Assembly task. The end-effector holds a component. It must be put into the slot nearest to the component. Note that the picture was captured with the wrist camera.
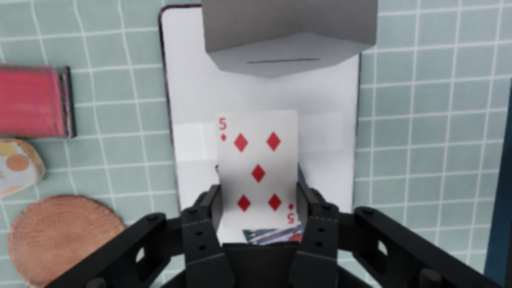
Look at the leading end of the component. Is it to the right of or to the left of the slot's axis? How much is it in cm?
Left, 2.0 cm
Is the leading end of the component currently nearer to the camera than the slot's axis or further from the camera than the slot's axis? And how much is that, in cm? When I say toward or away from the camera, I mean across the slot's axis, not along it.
Unclear from this view: somewhere between 2.6 cm nearer and 1.3 cm nearer. A closer look or another angle would help.
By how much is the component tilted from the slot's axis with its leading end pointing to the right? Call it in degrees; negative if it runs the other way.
1
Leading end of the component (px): (256, 111)
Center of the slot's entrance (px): (283, 60)
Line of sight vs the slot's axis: 78°
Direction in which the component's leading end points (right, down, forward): [-0.03, -0.98, -0.18]
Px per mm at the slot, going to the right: 1.4
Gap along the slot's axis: 3.5 cm
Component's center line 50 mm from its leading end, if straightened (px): (259, 183)
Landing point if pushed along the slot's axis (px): (253, 55)
